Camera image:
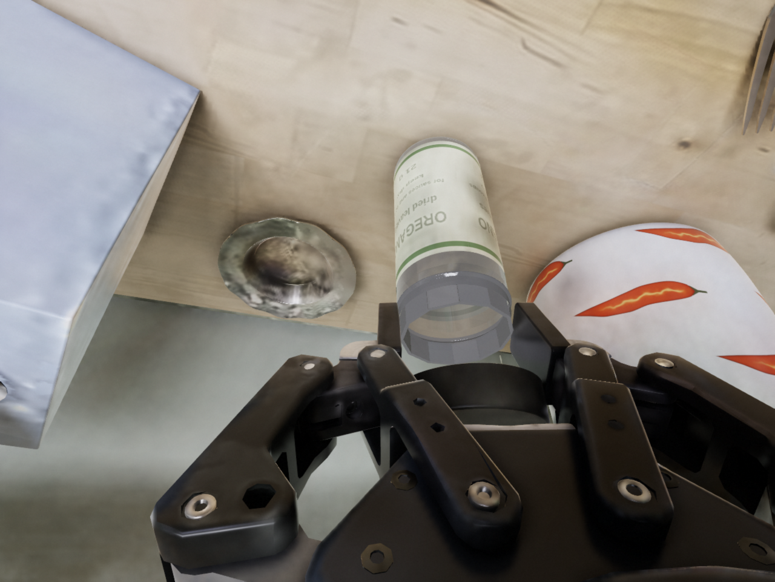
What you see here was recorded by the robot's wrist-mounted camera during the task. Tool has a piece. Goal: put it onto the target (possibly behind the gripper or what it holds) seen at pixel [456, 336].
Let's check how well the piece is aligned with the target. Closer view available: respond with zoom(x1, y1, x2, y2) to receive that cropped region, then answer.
zoom(330, 250, 590, 510)
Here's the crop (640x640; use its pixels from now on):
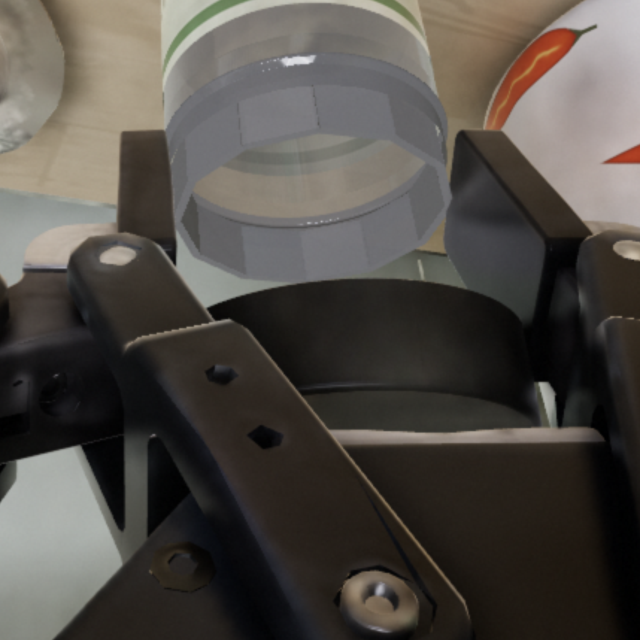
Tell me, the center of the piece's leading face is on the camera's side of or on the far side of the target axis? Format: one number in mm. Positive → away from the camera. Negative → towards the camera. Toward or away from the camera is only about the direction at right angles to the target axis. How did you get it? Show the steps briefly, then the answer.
Leading end at (336, 351), target at (311, 214)
Gap along the axis ≈ 26.7 mm
Pushed straight on, it lands at (313, 193)
Its miss has a component of 20.6 px towards the camera
Scale that way ≈ 3.51 px/mm
Offset = 20.6 / 3.51 = 5.9 mm
Final answer: -5.9
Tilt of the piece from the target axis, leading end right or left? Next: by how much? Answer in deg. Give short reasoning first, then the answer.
Leading end at (336, 351)
10 mm back along its center line: (344, 422)
If it were straight, that would be at (346, 419)
The difference has a component of 1.9 px left
At about 7.54 px/mm, that's 1.9 / 7.54 = 0.3 mm
Its back end leans asin(0.3 / 10) = 2° that way, so its leading end points right
Final answer: 2 deg right
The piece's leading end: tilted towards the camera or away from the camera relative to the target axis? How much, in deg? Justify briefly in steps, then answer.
If it were straight, the piece would be seen about 64° from end-on
It's seen about 70° from end-on
Its back end leans 70 - 64 = 6° away from the camera, so its leading end points towards the camera
Final answer: 6 deg towards
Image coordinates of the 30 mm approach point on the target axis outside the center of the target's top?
(337, 391)
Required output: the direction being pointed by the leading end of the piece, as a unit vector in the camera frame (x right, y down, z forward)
[-0.02, -0.84, 0.55]
